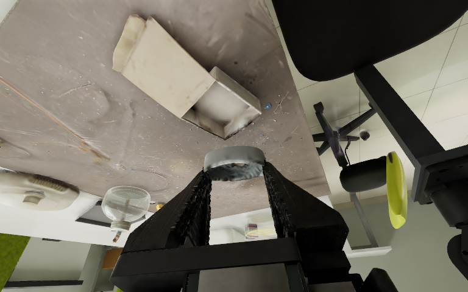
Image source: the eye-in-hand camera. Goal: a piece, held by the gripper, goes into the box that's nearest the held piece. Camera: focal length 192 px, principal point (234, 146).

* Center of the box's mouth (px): (220, 115)
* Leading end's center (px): (235, 157)
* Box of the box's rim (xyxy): [180, 81, 261, 139]
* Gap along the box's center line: 39.5 mm
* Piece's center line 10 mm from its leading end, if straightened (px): (235, 168)
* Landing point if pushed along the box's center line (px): (232, 121)
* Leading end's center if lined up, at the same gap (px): (221, 152)
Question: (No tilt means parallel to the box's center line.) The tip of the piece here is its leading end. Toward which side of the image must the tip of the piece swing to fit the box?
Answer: Right
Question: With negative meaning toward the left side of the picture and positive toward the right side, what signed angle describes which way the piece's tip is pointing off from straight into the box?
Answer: -2°
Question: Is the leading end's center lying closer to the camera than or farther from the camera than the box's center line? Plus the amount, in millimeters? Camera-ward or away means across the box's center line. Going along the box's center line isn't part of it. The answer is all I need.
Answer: 7.9 mm farther
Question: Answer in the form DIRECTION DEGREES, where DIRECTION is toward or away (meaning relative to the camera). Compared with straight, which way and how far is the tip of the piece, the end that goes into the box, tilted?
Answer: toward 12
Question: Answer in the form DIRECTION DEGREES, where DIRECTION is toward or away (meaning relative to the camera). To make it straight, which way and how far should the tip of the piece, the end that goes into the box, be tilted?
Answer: away 12
